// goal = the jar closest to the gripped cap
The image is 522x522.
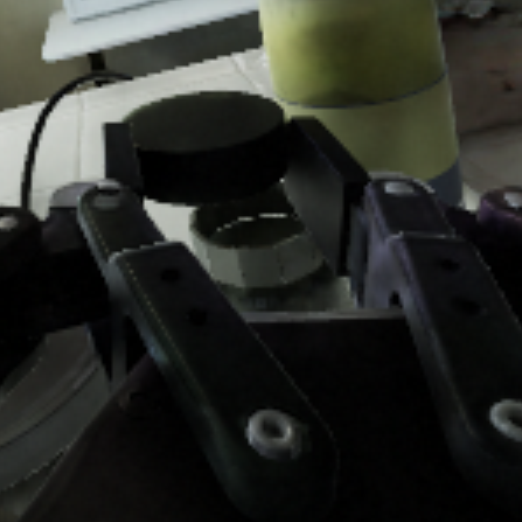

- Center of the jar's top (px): (255, 211)
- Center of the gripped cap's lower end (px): (204, 167)
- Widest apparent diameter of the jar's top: 136 px
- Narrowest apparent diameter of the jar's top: 69 px
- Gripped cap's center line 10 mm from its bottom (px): (199, 132)
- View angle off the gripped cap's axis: 65°
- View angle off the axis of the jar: 61°
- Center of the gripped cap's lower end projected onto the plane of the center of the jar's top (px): (220, 233)
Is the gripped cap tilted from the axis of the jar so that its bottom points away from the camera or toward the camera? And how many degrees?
0°
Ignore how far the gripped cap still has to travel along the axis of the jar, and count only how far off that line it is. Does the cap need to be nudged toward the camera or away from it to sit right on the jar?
Away from it
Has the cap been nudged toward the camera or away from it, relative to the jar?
Toward it
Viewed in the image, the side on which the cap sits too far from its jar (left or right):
Left
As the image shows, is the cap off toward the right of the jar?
No
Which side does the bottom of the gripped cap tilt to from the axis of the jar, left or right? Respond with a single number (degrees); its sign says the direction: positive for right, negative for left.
-5
